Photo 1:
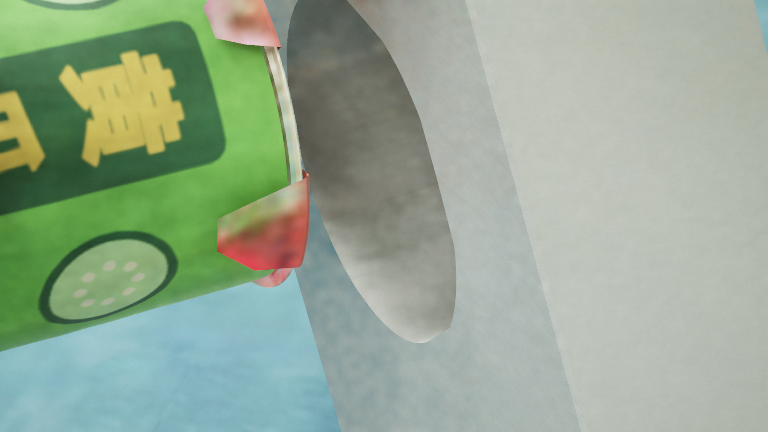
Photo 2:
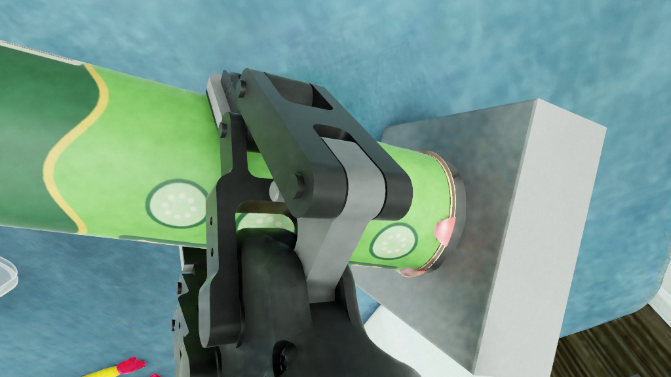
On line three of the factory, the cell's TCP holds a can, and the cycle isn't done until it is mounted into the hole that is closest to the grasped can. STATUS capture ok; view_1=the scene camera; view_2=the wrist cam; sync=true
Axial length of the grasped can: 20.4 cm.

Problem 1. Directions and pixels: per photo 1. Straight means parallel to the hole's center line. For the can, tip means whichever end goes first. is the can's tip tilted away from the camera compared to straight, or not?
yes
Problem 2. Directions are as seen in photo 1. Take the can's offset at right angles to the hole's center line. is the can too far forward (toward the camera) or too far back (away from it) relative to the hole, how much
too far forward, 2 mm
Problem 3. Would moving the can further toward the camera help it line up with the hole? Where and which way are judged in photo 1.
No
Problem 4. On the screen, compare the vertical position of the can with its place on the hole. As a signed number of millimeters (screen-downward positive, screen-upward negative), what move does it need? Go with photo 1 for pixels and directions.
+19 mm
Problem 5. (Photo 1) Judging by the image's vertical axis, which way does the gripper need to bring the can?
Down
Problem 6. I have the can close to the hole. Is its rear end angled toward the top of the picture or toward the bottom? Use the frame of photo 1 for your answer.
Top
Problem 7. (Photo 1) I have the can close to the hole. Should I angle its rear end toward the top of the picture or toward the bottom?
Bottom
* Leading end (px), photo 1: (230,105)
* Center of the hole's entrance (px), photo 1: (365,169)
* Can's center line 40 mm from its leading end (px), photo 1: (15,156)
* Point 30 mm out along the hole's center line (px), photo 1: (217,217)
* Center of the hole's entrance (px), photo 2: (425,216)
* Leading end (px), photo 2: (412,213)
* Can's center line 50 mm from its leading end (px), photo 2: (329,198)
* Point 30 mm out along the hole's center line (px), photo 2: (383,206)
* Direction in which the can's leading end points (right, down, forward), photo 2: [0.90, 0.18, 0.40]
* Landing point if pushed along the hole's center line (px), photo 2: (444,221)
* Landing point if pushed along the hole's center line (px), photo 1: (338,72)
